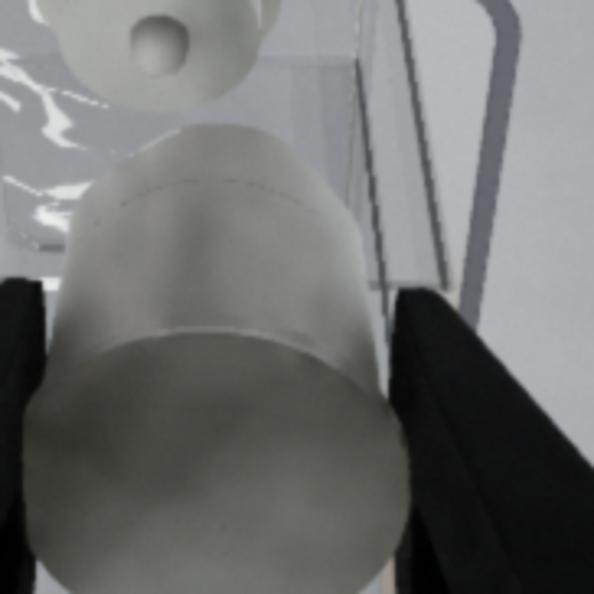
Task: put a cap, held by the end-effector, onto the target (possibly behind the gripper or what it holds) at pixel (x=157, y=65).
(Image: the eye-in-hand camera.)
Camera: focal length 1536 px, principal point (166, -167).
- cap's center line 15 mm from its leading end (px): (211, 376)
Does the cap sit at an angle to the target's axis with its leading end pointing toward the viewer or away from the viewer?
away
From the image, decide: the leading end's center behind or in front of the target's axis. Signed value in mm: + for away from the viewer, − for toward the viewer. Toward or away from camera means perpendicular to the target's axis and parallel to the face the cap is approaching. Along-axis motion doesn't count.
2.2
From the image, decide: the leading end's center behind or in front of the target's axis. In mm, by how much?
2.2 mm behind
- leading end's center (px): (213, 249)
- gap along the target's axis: 19.6 mm
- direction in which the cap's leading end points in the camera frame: [0.04, -0.36, 0.93]
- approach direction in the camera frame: [0.03, -0.55, 0.83]
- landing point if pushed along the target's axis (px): (215, 85)
